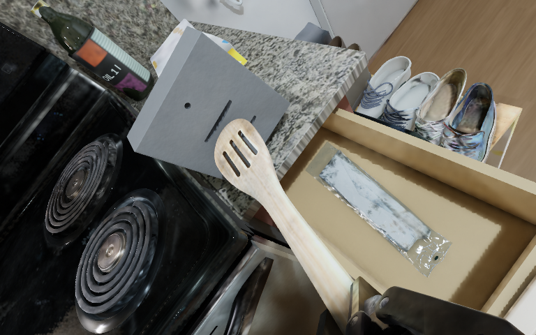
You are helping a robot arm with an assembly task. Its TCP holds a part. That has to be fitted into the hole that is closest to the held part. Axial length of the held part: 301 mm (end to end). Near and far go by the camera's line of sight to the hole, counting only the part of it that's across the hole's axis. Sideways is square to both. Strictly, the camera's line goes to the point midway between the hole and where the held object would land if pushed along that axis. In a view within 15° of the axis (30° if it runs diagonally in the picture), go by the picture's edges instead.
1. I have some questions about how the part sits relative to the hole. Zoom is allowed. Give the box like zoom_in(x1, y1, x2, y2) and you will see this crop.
zoom_in(140, 70, 380, 310)
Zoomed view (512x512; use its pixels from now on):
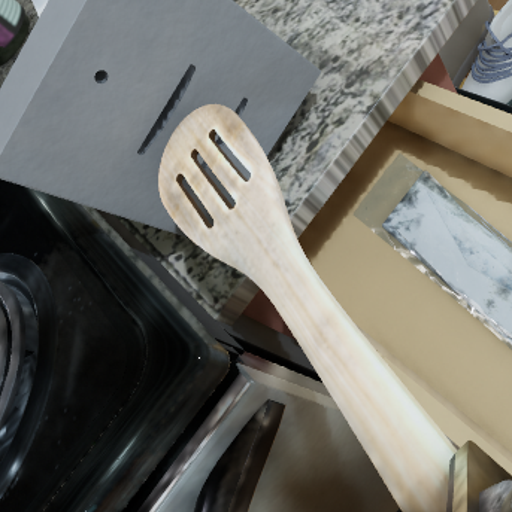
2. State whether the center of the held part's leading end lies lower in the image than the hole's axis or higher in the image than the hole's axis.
lower
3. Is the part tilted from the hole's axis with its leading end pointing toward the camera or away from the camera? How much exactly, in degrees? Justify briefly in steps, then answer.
Leading end at (178, 129)
50 mm back along its center line: (215, 182)
If it were straight, that would be at (227, 173)
The difference has a component of 2.0 px toward the camera
At about 1.61 px/mm, that's 2.0 / 1.61 = 1.2 mm
Its tail end leans asin(1.2 / 50) = 1° that way, so its leading end points away from the camera
Final answer: away, 1°
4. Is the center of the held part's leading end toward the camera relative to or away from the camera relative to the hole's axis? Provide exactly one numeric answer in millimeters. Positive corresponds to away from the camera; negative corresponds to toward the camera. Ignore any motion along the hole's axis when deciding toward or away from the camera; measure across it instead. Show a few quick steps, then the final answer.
Leading end at (178, 129), hole at (168, 111)
Gap along the axis ≈ 22.9 mm
Pushed straight in, it lands at (159, 111)
Its miss has a component of 6.2 px toward the camera
Scale that way ≈ 1.56 px/mm
Offset = 6.2 / 1.56 = 4.0 mm
Final answer: -4.0
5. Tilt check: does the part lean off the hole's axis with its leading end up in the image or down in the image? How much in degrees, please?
up, 8°
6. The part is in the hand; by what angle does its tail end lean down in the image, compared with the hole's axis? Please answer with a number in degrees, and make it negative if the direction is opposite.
8
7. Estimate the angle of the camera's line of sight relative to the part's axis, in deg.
36°
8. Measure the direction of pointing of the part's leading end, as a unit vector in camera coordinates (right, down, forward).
[-0.45, -0.59, 0.67]
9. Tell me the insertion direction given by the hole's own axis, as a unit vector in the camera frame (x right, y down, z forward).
[-0.56, -0.50, 0.66]
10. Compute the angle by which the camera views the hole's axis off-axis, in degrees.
35°
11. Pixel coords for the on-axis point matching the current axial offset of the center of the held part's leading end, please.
(187, 128)
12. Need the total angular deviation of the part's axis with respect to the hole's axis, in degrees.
8°
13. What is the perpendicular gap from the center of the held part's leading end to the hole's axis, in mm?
5.1 mm
